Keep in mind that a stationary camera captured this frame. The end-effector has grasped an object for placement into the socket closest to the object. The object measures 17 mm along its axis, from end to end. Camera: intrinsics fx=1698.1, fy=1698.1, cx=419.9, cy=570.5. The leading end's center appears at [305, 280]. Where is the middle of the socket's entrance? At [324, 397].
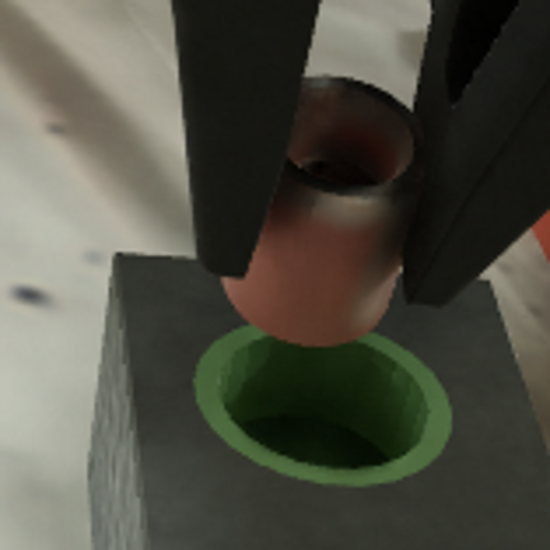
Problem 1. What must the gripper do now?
Swing the object's back end 3° to the left and 12° further from the camera, pivoting on its leading end. Shift the object 3.8 mm to the right and 1.5 mm nearer to the camera. Then push it straight in.
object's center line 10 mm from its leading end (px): [330, 197]
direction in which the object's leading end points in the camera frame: [-0.24, 0.51, 0.83]
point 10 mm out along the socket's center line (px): [347, 305]
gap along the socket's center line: 10.3 mm
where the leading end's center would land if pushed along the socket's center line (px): [284, 376]
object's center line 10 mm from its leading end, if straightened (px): [328, 178]
